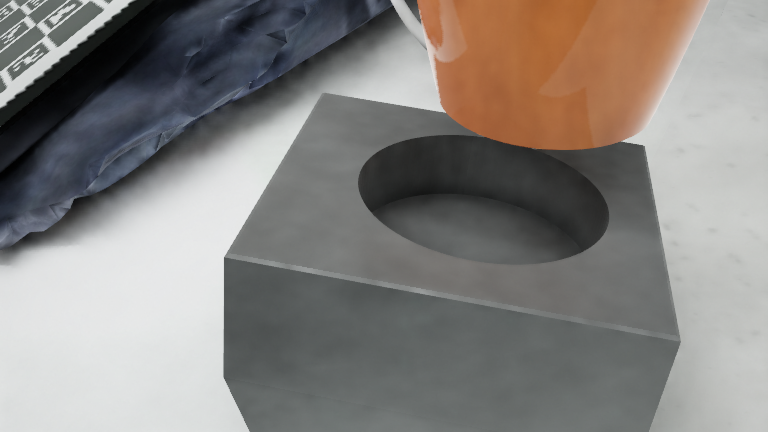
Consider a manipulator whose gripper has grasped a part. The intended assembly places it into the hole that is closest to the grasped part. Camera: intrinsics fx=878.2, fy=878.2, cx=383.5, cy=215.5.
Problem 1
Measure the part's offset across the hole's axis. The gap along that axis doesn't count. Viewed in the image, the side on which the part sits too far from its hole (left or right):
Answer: Right
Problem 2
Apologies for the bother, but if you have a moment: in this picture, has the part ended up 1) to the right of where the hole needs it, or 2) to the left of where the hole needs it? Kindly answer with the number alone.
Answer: 1
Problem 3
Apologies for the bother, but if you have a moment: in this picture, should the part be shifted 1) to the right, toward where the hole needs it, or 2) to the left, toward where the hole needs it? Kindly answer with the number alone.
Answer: 2
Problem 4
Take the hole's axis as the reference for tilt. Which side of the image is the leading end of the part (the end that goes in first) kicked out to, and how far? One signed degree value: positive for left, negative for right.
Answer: -5.0°
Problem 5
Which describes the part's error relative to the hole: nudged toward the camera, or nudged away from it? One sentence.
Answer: It's nudged away from the camera.
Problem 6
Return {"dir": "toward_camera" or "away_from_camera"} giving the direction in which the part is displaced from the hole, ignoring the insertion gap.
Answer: {"dir": "away_from_camera"}
